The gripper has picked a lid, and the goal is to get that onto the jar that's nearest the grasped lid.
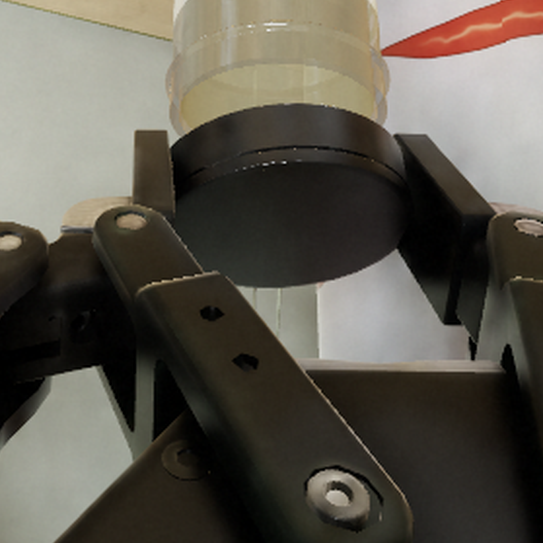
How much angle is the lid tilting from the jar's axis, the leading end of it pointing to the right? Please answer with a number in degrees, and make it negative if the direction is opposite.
-5

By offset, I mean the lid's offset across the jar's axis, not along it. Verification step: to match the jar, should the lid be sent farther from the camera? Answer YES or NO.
NO

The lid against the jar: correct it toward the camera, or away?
toward the camera

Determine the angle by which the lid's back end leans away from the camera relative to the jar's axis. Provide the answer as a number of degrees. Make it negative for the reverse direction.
-7

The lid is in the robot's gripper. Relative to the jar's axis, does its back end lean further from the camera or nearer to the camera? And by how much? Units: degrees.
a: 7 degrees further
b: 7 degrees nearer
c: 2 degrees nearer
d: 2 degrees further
b

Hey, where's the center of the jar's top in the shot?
(275, 118)

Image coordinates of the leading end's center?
(276, 178)

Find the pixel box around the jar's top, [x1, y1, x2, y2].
[168, 57, 386, 166]

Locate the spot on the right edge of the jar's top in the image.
(387, 116)

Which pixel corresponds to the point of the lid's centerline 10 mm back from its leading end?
(282, 220)

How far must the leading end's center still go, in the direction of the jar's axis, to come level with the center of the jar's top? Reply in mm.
12.5 mm

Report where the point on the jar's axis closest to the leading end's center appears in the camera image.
(277, 170)

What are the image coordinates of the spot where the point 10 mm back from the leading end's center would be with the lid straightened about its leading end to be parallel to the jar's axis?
(277, 223)

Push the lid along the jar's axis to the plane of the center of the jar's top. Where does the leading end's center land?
(275, 125)
